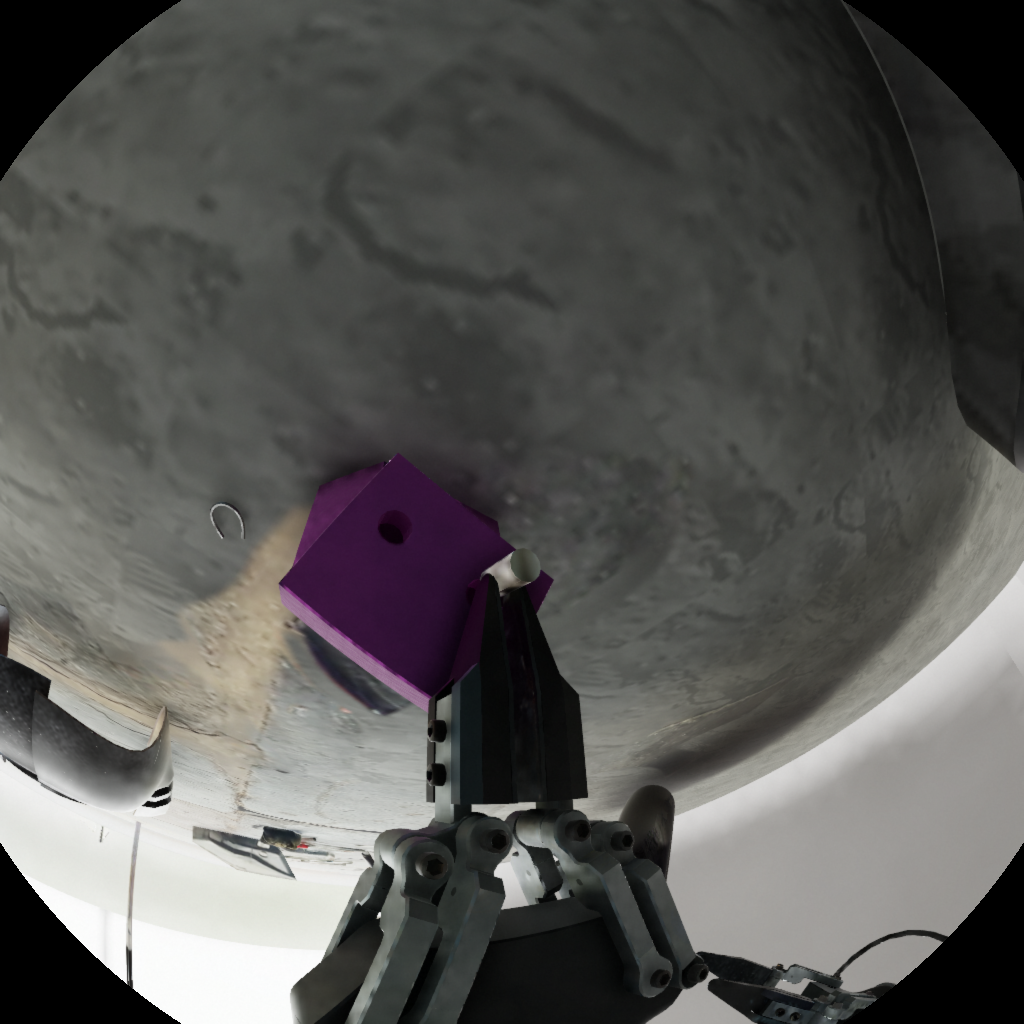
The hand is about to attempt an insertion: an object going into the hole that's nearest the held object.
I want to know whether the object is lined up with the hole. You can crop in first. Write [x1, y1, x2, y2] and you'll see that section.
[450, 540, 550, 640]
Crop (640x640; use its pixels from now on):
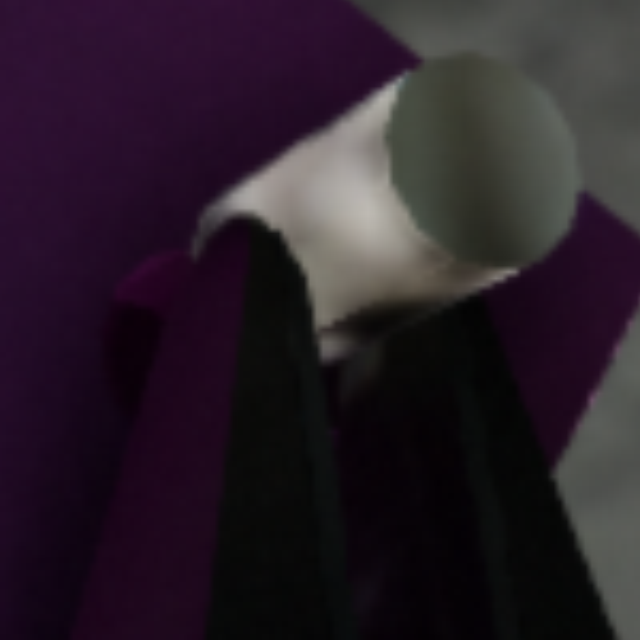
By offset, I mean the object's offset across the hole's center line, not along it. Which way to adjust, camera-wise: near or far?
Near.
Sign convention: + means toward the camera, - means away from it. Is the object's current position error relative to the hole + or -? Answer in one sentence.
The error is -.
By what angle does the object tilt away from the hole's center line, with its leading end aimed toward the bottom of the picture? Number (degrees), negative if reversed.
1
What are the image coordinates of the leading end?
(282, 274)
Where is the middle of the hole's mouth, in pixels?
(205, 355)
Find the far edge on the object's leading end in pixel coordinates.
(358, 234)
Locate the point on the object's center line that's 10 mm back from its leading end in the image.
(390, 213)
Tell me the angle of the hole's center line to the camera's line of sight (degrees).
28°
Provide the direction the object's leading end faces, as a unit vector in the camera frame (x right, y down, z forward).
[-0.49, 0.39, 0.78]
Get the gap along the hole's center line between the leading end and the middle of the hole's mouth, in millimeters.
4.2 mm
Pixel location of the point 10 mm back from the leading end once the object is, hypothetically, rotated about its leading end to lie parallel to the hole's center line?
(387, 217)
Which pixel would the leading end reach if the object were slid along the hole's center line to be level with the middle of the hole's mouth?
(242, 295)
